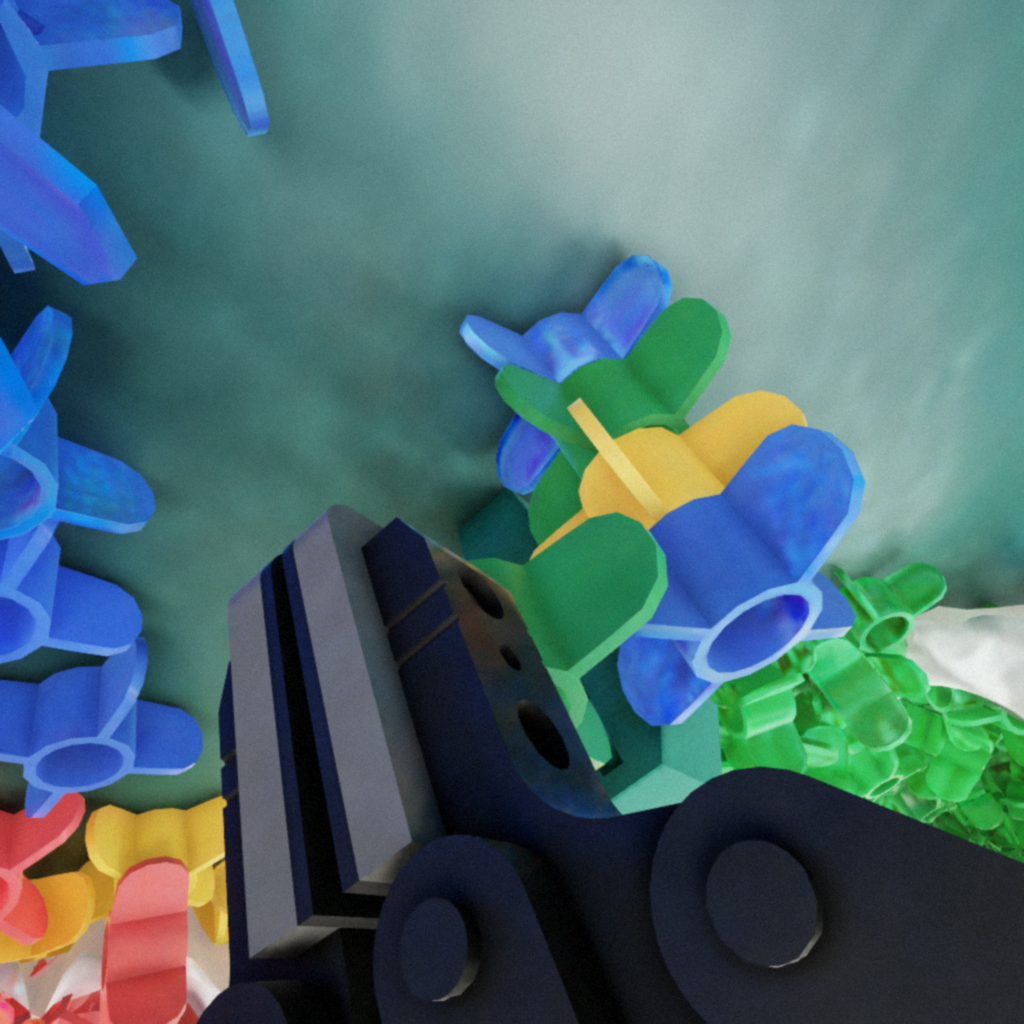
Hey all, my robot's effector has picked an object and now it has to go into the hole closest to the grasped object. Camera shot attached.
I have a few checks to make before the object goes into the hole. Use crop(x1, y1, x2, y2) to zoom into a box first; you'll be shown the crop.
crop(490, 660, 820, 990)
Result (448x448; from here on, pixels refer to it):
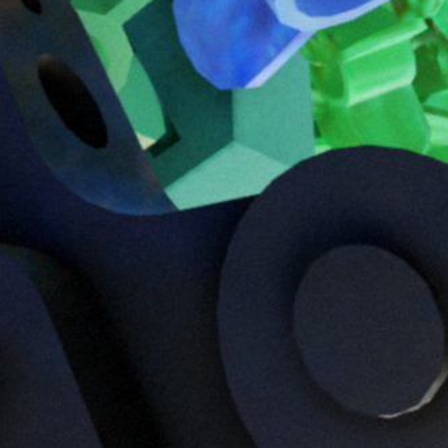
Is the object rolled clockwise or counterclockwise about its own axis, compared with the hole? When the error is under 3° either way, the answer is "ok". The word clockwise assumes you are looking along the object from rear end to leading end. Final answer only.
ok
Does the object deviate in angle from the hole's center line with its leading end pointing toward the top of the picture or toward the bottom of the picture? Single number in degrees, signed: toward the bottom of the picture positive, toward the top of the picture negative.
3
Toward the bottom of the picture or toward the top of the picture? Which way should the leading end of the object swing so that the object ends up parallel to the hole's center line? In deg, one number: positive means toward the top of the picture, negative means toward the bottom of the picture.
3
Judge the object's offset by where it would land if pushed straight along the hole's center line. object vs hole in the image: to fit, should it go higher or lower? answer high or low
high
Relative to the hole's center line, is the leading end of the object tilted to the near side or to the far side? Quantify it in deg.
near side, 5°
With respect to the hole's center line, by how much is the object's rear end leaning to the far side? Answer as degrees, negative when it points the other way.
5
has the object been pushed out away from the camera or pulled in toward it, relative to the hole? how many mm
pulled in toward the camera, 13.3 mm
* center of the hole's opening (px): (133, 81)
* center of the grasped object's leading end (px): (144, 95)
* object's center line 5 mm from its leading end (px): (122, 81)
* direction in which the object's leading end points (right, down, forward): [0.60, 0.51, 0.62]
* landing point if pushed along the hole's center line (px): (209, 125)
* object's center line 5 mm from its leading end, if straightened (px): (124, 85)
